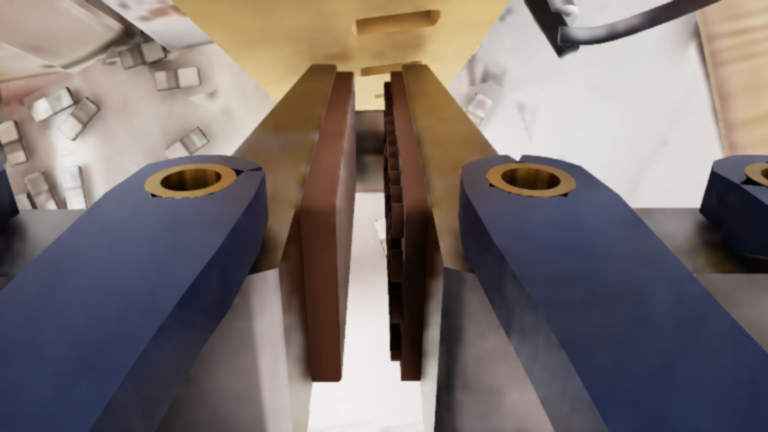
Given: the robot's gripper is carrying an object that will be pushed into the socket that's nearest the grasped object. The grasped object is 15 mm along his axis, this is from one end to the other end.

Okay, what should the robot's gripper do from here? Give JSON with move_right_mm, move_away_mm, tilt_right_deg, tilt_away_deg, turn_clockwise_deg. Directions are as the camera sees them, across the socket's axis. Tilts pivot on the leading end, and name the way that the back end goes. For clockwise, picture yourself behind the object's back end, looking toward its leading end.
{"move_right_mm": 5.0, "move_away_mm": 3.7, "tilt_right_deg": 6, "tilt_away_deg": 5, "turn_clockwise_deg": 0}

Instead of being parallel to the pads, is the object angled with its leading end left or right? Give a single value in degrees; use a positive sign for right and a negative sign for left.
-1
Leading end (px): (368, 110)
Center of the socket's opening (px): (389, 68)
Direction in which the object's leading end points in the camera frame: [-0.03, -1.00, 0.03]
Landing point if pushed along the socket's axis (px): (362, 68)
